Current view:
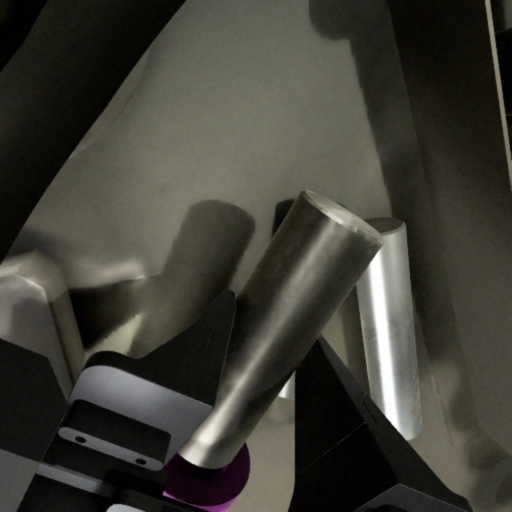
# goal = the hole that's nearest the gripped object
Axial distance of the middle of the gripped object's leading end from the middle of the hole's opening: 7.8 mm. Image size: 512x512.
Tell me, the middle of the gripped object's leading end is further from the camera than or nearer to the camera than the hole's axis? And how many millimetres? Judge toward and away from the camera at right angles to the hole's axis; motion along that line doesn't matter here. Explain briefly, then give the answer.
Leading end at (200, 435), hole at (194, 442)
Gap along the axis ≈ 7.8 mm
Pushed straight in, it lands at (192, 447)
Its miss has a component of 5.0 px nearer to the camera
Scale that way ≈ 1.78 px/mm
Offset = 5.0 / 1.78 = 2.8 mm
Answer: nearer, 2.8 mm

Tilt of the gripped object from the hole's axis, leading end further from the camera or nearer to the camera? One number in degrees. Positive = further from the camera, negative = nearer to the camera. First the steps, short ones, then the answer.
If it were straight, the gripped object would be seen about 47° from end-on
It's seen about 50° from end-on
Its rear end leans 50 - 47 = 3° further from the camera, so its leading end points nearer to the camera
Answer: -3

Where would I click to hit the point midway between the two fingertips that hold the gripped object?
(273, 318)

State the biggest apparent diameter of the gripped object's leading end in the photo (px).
81 px

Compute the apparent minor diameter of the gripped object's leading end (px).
56 px

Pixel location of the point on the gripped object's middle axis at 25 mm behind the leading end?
(227, 392)

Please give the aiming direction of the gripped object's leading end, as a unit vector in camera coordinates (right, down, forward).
[-0.49, 0.82, 0.30]

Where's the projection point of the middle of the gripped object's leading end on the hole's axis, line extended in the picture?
(202, 430)

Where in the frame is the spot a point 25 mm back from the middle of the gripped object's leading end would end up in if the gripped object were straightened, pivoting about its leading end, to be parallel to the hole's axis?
(226, 393)

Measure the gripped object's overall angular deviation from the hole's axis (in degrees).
3 degrees
